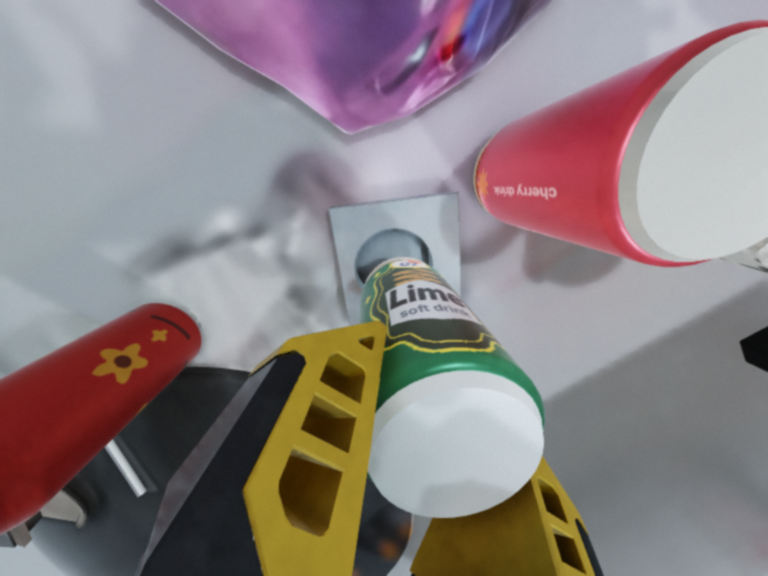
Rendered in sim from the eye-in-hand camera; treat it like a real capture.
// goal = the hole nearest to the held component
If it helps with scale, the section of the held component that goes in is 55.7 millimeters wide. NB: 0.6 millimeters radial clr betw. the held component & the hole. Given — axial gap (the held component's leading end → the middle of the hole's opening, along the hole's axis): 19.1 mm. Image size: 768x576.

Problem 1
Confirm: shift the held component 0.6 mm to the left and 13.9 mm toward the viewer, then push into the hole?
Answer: Yes. It's already straight, so go ahead.
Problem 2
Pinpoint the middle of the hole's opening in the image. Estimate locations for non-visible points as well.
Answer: (393,268)
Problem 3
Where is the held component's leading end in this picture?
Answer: (402,294)
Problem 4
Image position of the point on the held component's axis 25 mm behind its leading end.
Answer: (407,310)
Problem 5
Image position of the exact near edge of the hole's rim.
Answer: (383,229)
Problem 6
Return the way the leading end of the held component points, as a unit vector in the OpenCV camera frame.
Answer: [-0.06, -0.34, 0.94]
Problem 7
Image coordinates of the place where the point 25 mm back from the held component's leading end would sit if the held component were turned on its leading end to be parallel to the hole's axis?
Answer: (406,310)
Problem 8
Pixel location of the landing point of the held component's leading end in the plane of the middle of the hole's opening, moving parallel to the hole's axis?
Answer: (399,285)
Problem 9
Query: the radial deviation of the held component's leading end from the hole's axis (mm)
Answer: 13.9
